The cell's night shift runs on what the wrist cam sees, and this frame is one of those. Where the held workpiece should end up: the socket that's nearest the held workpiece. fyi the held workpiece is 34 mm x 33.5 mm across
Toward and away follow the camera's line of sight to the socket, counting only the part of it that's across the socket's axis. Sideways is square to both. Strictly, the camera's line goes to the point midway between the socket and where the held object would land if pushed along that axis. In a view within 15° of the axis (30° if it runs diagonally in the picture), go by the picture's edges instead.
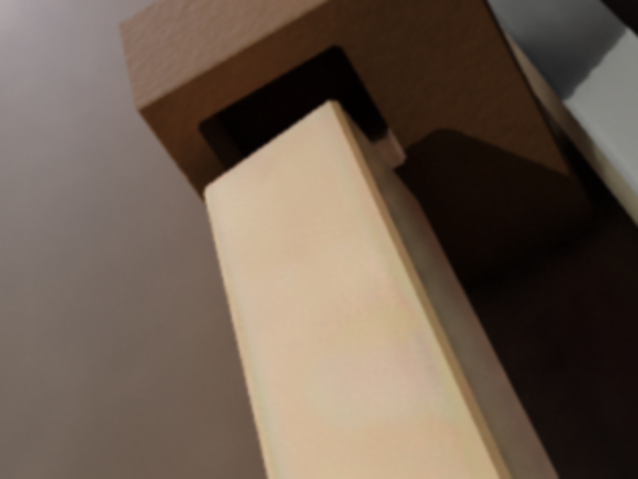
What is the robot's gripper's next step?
Turn the held workpiece 7° clockwise, as seen from its back end. Shift the held workpiece 2.8 mm right and 6.4 mm toward the camera. Then push it straight in.

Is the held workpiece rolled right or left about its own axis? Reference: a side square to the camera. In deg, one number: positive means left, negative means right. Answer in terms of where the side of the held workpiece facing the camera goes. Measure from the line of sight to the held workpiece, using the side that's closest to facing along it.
+17
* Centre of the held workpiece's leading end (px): (312, 195)
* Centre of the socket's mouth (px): (304, 143)
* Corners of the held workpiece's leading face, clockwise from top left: (200, 188), (333, 95), (419, 202), (292, 289)
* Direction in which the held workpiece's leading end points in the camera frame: [-0.16, -0.40, 0.90]
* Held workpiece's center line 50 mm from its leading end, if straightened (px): (378, 357)
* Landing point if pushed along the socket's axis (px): (302, 170)
